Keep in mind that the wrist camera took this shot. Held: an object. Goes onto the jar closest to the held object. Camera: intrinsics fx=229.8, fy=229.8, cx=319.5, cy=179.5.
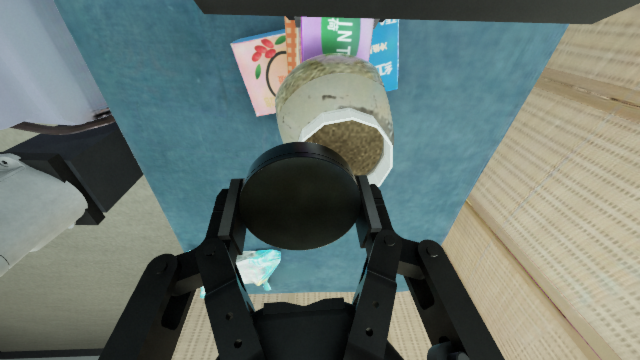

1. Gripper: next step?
Tilt the object's rear end 3 degrees left and 4 degrees to the far side, pivoting on its leading end. Shift the object 27 mm right and 12 mm to the near side. Then slide it straight on.
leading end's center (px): [301, 191]
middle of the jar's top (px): [344, 165]
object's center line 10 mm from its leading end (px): [301, 202]
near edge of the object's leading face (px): [293, 141]
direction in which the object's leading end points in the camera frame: [-0.09, -0.55, 0.83]
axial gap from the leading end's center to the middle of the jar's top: 7 mm
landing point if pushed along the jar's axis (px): [301, 184]
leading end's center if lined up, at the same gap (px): [345, 172]
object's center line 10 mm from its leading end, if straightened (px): [300, 203]
